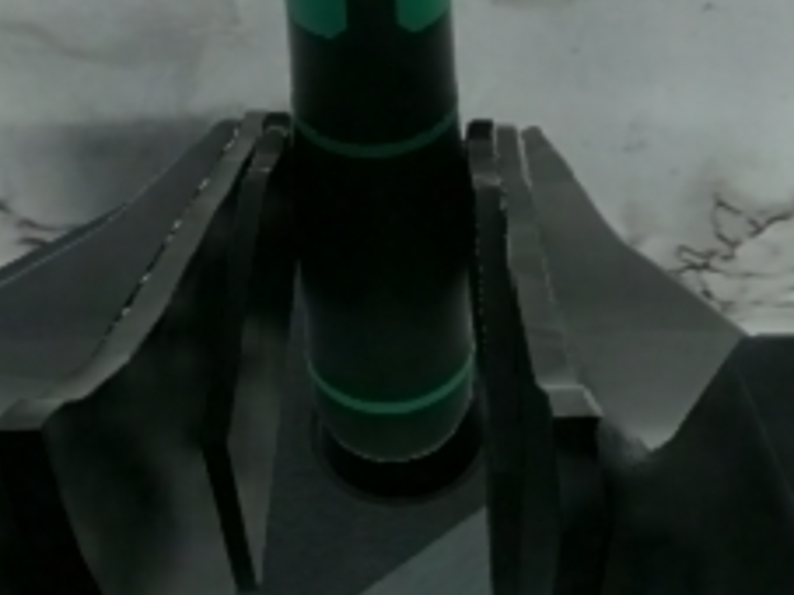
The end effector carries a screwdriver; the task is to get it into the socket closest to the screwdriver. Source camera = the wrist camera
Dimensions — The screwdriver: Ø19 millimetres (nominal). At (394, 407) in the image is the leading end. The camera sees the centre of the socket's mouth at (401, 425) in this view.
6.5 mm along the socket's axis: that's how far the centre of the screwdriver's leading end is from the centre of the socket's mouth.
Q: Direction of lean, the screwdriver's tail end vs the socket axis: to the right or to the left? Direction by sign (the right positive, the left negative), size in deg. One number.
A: 0.4
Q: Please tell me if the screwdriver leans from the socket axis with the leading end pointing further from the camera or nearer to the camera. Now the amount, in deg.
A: 0.7° nearer
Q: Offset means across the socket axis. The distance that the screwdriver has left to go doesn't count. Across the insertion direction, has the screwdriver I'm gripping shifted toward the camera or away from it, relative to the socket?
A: It has shifted toward the camera.
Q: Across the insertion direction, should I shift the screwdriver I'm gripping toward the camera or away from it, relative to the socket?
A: I should shift it away from the camera.
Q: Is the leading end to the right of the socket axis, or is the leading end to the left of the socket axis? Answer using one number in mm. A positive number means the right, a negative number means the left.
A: -0.7
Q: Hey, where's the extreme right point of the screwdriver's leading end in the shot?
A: (465, 401)
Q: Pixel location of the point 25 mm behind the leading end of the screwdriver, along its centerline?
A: (385, 262)
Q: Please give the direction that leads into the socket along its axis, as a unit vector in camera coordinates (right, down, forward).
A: [0.01, 0.76, 0.65]
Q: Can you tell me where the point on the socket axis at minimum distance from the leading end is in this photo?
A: (399, 392)
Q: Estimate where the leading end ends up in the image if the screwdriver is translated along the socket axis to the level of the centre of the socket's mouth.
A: (396, 439)
